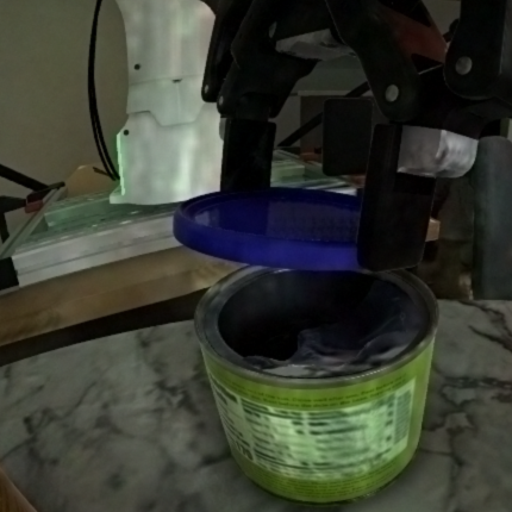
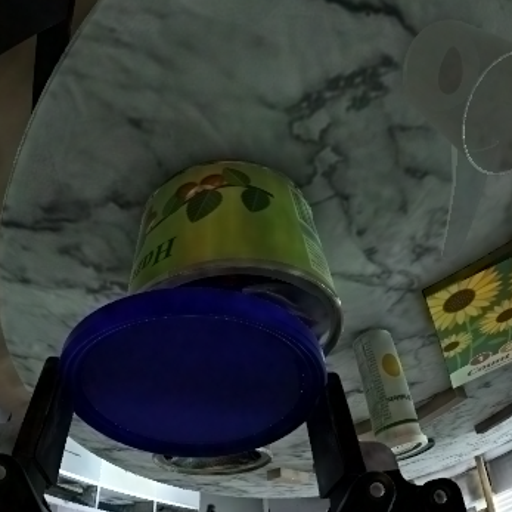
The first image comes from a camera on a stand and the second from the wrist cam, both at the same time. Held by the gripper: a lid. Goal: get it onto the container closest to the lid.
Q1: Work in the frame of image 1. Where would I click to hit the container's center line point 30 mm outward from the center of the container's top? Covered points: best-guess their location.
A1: (313, 214)
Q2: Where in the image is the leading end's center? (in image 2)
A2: (191, 385)
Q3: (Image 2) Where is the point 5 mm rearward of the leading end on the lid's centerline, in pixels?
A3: (191, 398)
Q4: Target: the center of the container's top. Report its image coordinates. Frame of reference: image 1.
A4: (315, 299)
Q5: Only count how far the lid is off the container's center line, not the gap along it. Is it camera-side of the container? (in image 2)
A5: Yes.
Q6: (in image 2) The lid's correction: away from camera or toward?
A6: Away from the camera.
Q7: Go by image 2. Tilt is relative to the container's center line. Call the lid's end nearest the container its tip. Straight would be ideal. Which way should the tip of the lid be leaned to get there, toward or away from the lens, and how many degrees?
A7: Toward the lens, 7.9°
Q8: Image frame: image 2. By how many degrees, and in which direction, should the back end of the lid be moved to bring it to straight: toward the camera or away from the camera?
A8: 7.9°, away from the camera
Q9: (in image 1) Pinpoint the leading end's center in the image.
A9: (298, 228)
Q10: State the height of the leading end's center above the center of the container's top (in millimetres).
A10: 20.3
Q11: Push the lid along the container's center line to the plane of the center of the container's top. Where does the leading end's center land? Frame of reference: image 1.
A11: (301, 280)
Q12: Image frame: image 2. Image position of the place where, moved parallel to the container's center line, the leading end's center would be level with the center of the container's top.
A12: (193, 335)
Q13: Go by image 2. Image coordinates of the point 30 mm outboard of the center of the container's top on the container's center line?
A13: (236, 418)
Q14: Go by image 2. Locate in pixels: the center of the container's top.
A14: (233, 343)
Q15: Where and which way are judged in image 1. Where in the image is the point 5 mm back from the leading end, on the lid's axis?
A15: (299, 214)
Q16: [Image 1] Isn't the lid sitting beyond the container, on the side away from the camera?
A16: Yes
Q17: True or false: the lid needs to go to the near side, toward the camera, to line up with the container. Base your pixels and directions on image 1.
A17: True
